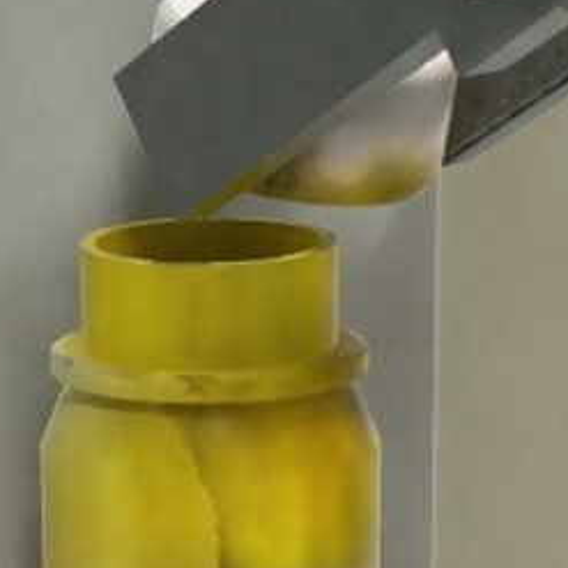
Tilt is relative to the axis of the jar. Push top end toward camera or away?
away

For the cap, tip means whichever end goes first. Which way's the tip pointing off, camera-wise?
Away from the camera.

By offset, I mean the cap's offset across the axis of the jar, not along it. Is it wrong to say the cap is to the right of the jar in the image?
No

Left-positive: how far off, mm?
-7.9 mm

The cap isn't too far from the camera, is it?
Yes, it is.

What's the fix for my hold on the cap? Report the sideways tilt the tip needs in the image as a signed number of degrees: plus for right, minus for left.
11°

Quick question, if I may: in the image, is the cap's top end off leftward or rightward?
It is off 11° rightward.

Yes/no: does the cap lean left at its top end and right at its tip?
no
